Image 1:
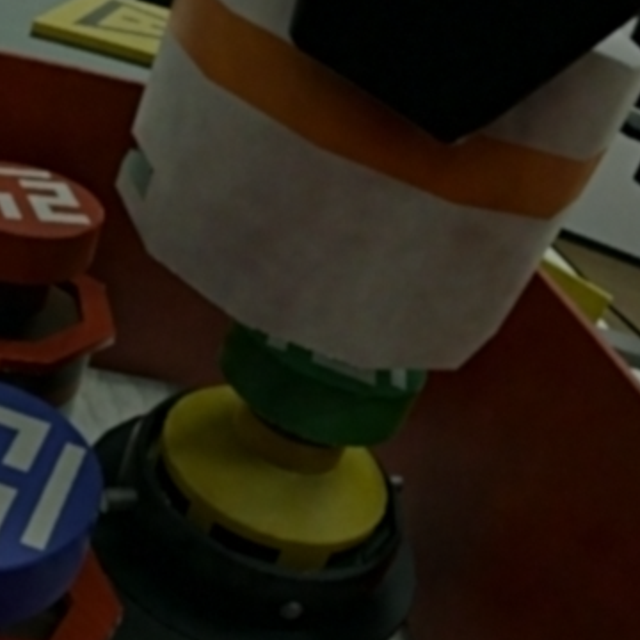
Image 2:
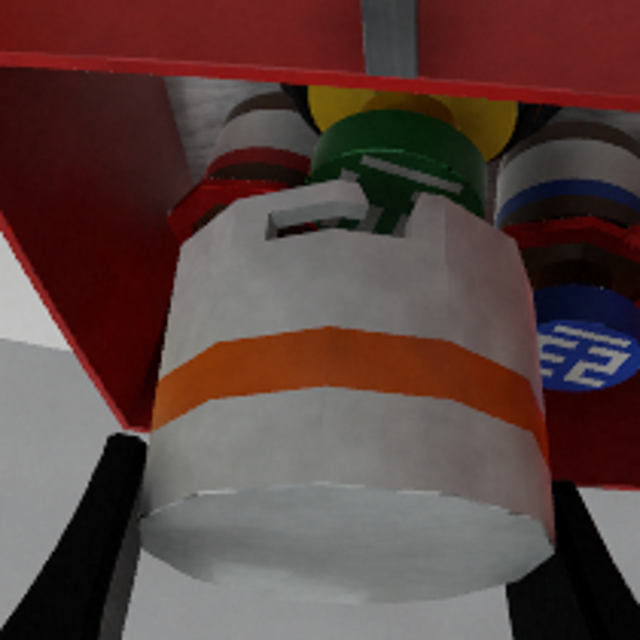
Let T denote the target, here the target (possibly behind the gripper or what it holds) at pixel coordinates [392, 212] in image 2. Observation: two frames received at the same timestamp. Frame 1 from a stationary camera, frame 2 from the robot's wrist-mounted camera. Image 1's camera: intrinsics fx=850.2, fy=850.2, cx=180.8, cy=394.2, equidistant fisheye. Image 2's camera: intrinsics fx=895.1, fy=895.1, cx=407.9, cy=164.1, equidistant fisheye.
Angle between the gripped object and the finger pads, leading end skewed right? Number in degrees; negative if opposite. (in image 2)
0
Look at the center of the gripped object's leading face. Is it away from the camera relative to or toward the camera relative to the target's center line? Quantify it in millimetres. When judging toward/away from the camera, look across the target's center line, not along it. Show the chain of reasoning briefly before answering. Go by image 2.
Image 2: leading end at (352, 295), target at (392, 212)
Image 1: leading end at (315, 233), target at (333, 334)
Let g be the gap along the axis, d the offset away from image 2's camera, and s the offset to the right in image 2
s ≈ -4.2 mm
In image 2 it looks 15.9 mm out along the axis: 0.79 g + 0.61 d + 0.01 s = 15.9
In image 1 it looks -9.0 mm across the axis (right is positive): -0.96 d + 0.29 s = -9.0
Solving: g = 13.9 mm, d = 8.1 mm
So: away, 8.1 mm
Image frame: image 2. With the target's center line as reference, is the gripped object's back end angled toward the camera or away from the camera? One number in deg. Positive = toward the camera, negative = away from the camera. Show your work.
Leading end at (352, 295)
30 mm back along its center line: (347, 450)
If it were straight, that would be at (322, 448)
The difference has a component of 1.3 px toward the camera
At about 2.32 px/mm, that's 1.3 / 2.32 = 0.6 mm
Its back end leans asin(0.6 / 30) = 1° that way, so its leading end points away from the camera
So: 1
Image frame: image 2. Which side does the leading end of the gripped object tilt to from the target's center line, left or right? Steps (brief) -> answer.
Leading end at (352, 295)
30 mm back along its center line: (347, 450)
If it were straight, that would be at (322, 448)
The difference has a component of 25.1 px right
At about 6.23 px/mm, that's 25.1 / 6.23 = 4.0 mm
Its back end leans asin(4.0 / 30) = 8° that way, so its leading end points left
So: left
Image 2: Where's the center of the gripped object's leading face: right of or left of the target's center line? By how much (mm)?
left, 4.2 mm
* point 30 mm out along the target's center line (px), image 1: (406, 166)
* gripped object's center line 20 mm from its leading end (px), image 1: (365, 123)
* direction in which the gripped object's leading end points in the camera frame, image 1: [-0.29, 0.71, 0.65]
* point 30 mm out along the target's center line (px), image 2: (366, 356)
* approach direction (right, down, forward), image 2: [0.13, -0.74, 0.66]
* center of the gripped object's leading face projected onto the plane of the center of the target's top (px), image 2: (365, 233)
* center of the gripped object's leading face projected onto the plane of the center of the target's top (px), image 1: (285, 308)
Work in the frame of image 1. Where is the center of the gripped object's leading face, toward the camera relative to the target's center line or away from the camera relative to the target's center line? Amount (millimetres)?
away, 2.0 mm
